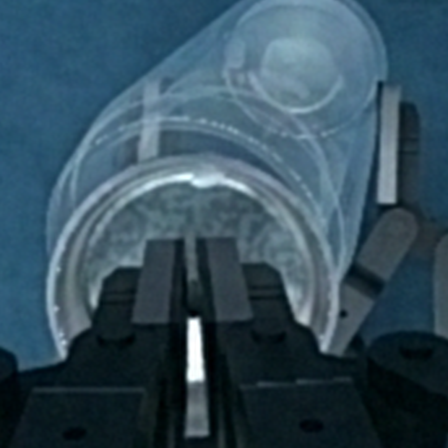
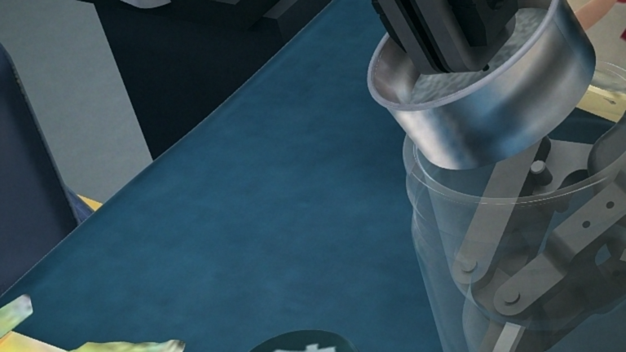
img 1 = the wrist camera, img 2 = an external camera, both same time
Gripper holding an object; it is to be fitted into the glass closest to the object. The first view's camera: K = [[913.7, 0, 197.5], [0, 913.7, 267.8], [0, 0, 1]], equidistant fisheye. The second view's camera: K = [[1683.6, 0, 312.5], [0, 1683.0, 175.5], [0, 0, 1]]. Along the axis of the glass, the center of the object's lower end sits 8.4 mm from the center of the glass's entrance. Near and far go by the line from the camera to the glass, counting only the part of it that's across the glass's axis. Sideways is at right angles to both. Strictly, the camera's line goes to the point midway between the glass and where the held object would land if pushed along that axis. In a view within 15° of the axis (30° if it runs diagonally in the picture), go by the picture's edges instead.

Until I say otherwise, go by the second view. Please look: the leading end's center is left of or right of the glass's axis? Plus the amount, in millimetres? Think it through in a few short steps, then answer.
Leading end at (505, 97), glass at (527, 126)
Gap along the axis ≈ 8.4 mm
Pushed straight in, it lands at (512, 125)
Its miss has a component of 14.8 px left
Scale that way ≈ 4.2 px/mm
Offset = 14.8 / 4.2 = 3.5 mm
Answer: 3.5 mm left

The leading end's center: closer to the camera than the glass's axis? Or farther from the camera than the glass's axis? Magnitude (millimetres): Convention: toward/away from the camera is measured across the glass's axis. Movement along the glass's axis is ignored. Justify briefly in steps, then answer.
The second view: leading end at (505, 97), glass at (527, 126)
The first view: leading end at (192, 270), glass at (184, 256)
Let g be the gap along the axis, d the offset away from the second view's camera, and s the offset to the right in the second view
s ≈ -3.5 mm
In the second view it looks 7.8 mm out along the axis: 0.82 g + 0.57 d = 7.8
In the first view it looks 2.7 mm across the axis (right is positive): 0.93 d - 0.36 s = 2.7
Solving: g = 8.4 mm, d = 1.5 mm
Answer: 1.5 mm farther

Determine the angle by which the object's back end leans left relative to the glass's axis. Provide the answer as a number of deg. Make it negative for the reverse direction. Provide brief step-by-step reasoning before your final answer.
Leading end at (505, 97)
10 mm back along its center line: (485, 67)
If it were straight, that would be at (498, 62)
The difference has a component of 13.5 px left
At about 4.3 px/mm, that's 13.5 / 4.3 = 3.1 mm
Its back end leans asin(3.1 / 10) = 18° that way, so its leading end points right
Answer: 18
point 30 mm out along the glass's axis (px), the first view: (142, 325)
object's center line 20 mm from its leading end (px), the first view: (192, 299)
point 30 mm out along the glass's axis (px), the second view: (504, 21)
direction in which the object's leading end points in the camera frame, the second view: [0.54, 0.68, 0.49]
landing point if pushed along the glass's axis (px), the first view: (202, 253)

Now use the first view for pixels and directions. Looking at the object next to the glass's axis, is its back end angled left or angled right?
right

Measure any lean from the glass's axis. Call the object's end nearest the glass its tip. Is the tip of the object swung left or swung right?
It's swung left.
